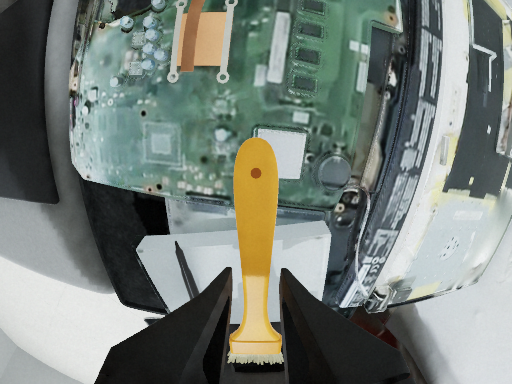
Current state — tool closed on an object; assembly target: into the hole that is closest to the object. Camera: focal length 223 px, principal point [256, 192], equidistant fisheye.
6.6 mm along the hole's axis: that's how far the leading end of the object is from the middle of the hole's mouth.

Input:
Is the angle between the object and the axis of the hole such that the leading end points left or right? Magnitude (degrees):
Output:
8 degrees left
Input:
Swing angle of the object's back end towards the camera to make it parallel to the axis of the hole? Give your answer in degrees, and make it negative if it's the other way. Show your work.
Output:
If it were straight, the object would be seen about 24° from end-on
It's seen about 35° from end-on
Its back end leans 35 - 24 = 11° away from the camera, so its leading end points towards the camera
Answer: 11
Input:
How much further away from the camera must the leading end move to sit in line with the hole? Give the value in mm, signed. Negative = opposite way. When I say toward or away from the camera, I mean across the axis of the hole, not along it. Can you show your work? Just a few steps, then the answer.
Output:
Leading end at [255, 360], hole at [259, 365]
Gap along the axis ≈ 6.6 mm
Pushed straight in, it lands at [256, 363]
Its miss has a component of 2.4 px away from the camera
Scale that way ≈ 1.22 px/mm
Offset = 2.4 / 1.22 = 2.0 mm
Answer: -2.0
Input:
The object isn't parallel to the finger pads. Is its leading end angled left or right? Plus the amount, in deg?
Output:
1 degree right
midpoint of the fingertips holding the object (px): [256, 276]
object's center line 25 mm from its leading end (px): [255, 338]
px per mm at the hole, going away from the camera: 1.2
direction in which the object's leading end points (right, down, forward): [0.00, 0.98, 0.20]
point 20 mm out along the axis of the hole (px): [257, 354]
